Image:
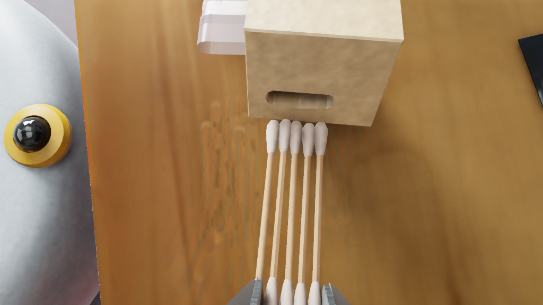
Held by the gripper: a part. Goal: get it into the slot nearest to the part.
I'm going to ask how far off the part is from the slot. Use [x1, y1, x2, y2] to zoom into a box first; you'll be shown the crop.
[80, 15, 370, 305]
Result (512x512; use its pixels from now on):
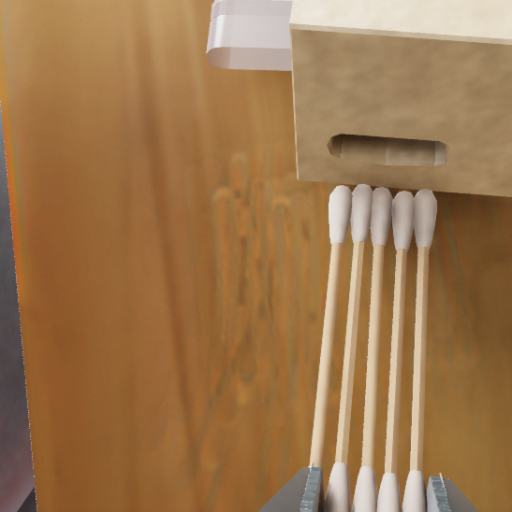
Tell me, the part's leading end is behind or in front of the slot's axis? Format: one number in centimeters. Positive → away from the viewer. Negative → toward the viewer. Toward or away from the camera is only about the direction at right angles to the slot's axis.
0.23
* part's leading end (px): x=385, y=187
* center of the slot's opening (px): x=388, y=151
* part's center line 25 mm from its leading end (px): x=378, y=299
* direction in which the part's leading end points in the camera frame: [0.08, -0.86, 0.50]
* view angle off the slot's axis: 52°
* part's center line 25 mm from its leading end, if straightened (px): x=378, y=299
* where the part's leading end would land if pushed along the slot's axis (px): x=387, y=158
